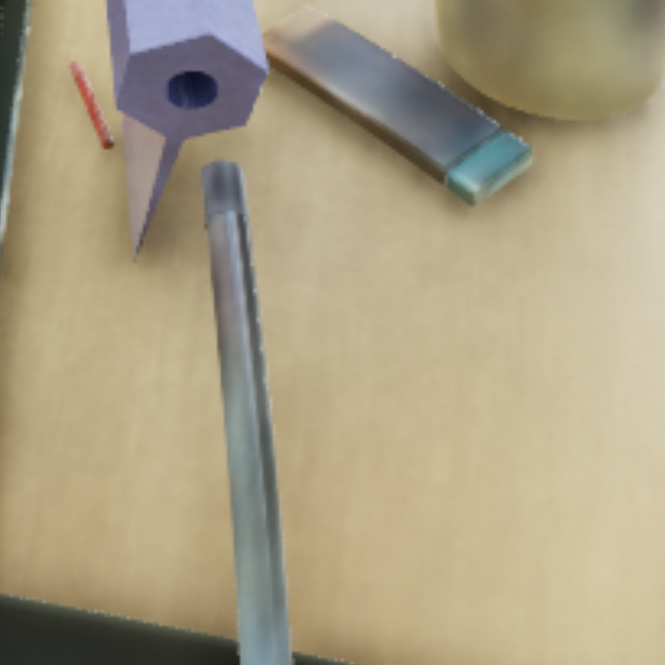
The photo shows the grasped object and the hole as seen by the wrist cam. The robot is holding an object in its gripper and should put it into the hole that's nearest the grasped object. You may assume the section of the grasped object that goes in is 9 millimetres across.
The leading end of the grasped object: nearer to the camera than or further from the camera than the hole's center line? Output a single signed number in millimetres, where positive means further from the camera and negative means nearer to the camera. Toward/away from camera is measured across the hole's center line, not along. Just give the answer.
2.9
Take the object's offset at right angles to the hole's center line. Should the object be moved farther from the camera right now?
No
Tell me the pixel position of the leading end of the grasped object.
[221, 170]
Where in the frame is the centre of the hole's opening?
[191, 90]
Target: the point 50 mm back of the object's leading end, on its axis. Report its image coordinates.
[243, 367]
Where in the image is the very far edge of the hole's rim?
[194, 108]
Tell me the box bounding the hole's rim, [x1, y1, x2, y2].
[164, 70, 218, 109]
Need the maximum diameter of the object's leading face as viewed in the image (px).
43 px
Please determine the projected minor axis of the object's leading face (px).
28 px
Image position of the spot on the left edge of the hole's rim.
[164, 93]
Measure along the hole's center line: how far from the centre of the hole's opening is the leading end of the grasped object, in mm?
23.5 mm
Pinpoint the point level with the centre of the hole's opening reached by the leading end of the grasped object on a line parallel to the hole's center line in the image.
[209, 97]
